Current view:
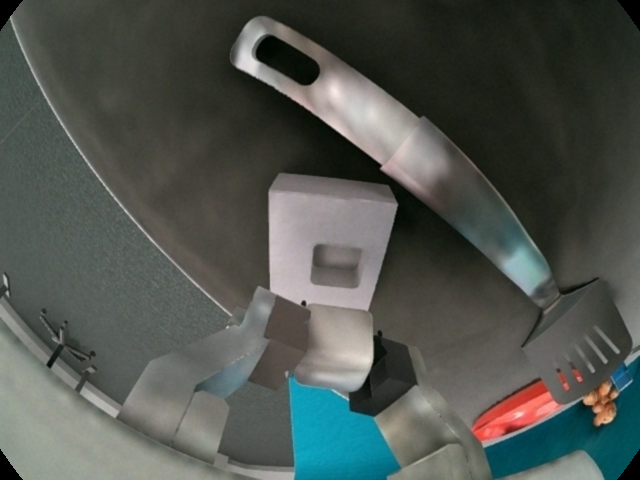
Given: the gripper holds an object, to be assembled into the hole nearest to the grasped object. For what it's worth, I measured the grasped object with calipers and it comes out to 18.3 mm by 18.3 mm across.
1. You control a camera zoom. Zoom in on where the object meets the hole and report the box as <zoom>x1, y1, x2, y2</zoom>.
<zoom>190, 180, 420, 410</zoom>
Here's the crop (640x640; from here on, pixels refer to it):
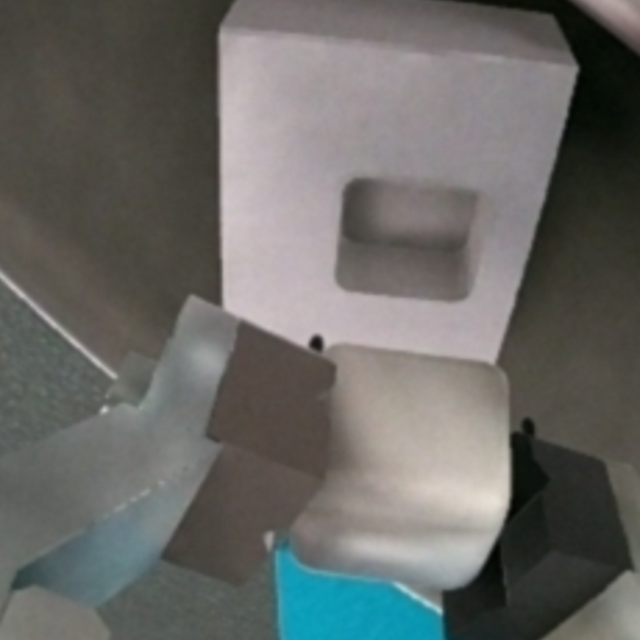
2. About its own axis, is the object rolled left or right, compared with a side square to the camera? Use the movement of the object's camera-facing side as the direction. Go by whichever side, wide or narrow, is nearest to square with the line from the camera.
right
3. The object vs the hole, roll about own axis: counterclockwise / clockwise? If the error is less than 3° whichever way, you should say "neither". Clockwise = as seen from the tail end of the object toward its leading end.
neither
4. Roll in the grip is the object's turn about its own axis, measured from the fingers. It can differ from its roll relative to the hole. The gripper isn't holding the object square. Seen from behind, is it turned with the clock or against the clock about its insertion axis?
It's turned against the clock.
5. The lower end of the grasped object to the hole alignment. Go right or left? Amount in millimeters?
0.4 mm right
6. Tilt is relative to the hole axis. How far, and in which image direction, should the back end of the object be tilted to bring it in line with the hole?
4° to the right
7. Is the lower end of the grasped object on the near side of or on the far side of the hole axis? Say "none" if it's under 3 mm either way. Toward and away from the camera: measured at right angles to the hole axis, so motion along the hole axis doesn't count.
none
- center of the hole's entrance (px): [410, 244]
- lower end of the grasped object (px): [406, 395]
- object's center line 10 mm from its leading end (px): [397, 476]
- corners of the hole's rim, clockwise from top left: [343, 175], [497, 191], [469, 304], [332, 290]
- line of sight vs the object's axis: 52°
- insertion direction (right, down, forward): [0.06, -0.54, 0.84]
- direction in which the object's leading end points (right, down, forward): [0.12, -0.55, 0.82]
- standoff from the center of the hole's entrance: 25.4 mm
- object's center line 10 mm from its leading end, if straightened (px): [404, 475]
